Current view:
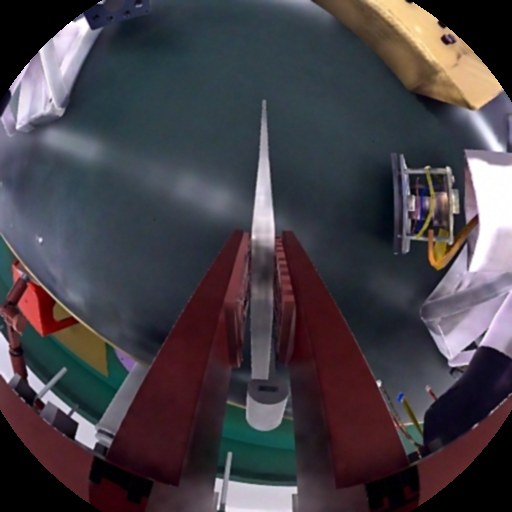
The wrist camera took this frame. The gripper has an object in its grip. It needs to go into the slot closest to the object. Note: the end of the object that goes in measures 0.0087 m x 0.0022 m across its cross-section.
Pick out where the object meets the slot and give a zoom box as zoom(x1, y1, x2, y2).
zoom(200, 330, 300, 430)
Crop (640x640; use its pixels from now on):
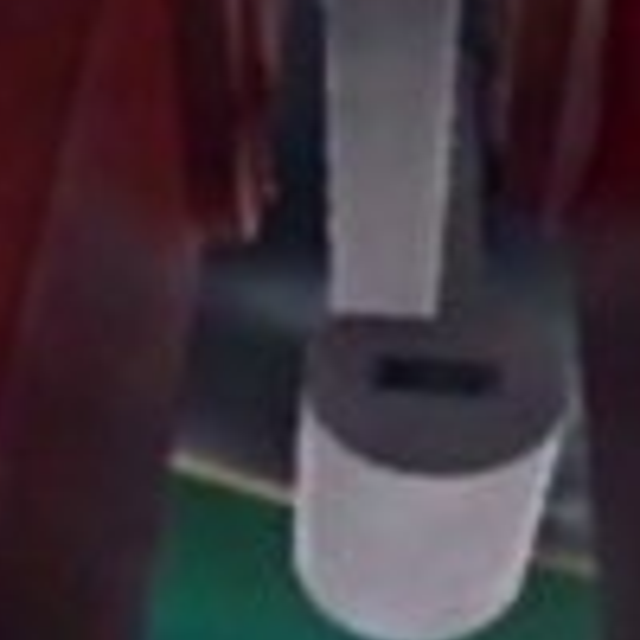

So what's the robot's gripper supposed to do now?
Move the object 5.2 mm to the right and 2.9 mm further from the camera. Then slide it straight in.

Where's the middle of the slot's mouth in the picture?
(437, 376)

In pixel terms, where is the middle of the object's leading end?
(383, 305)

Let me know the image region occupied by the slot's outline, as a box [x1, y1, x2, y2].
[377, 356, 495, 395]

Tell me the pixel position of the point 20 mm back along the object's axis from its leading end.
(390, 135)

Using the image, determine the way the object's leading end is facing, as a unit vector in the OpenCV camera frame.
[-0.02, 0.96, 0.28]

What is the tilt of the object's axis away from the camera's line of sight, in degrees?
40 deg

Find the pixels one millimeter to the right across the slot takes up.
11.2

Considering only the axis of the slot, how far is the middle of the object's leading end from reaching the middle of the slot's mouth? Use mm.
12.6 mm

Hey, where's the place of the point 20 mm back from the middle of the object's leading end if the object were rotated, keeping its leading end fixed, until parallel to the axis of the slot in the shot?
(399, 130)

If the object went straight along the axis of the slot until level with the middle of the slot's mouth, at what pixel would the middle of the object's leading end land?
(375, 394)
